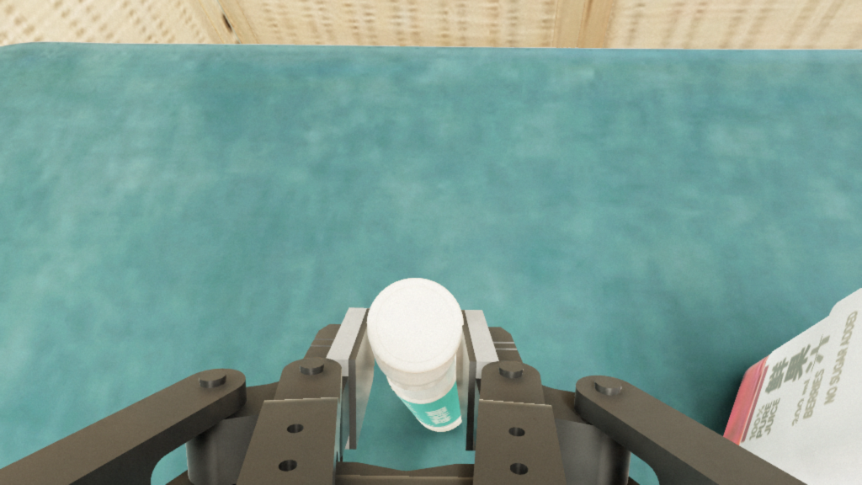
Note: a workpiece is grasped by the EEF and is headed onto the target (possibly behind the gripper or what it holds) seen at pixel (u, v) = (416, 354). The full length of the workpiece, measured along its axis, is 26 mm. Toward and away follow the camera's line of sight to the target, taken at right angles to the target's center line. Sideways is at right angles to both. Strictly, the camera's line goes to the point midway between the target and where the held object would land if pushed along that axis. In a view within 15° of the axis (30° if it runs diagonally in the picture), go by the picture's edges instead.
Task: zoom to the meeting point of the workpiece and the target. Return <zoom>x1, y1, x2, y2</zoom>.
<zoom>340, 290, 480, 430</zoom>
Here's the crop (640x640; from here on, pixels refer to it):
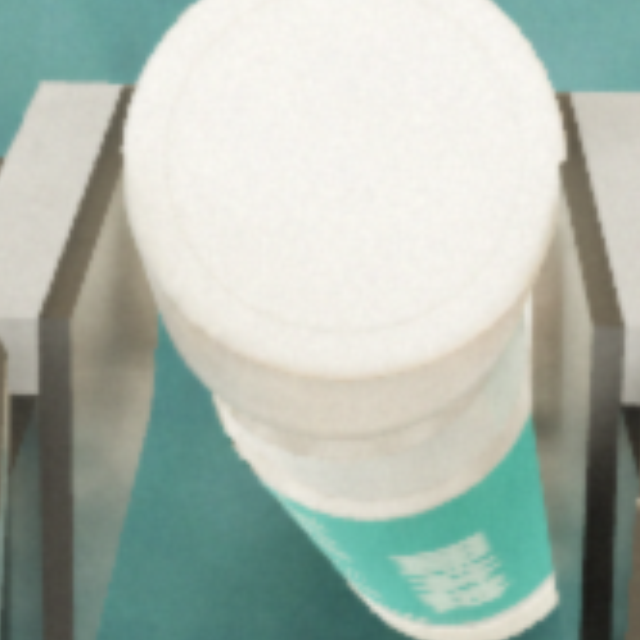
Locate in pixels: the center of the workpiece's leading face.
(341, 247)
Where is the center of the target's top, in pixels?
(348, 296)
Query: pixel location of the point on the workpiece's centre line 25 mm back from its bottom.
(344, 157)
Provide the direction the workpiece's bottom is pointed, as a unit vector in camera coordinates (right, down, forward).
[-0.03, 0.38, 0.93]
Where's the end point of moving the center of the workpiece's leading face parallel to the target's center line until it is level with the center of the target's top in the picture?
(352, 268)
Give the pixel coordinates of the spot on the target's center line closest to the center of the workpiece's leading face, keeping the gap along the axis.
(338, 276)
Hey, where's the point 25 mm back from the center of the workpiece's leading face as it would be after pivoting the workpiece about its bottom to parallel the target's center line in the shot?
(280, 124)
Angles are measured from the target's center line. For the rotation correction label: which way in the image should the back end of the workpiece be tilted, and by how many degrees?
Left, 5°
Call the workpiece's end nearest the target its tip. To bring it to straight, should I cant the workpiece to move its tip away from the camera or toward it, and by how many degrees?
Tip toward the camera, 8°
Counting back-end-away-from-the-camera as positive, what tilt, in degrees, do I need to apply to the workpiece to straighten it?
8 degrees
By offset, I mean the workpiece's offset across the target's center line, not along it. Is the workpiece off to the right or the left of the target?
It's off to the right.
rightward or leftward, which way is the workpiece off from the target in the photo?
rightward
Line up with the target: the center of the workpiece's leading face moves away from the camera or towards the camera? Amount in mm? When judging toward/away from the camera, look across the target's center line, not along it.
Towards, 1.6 mm
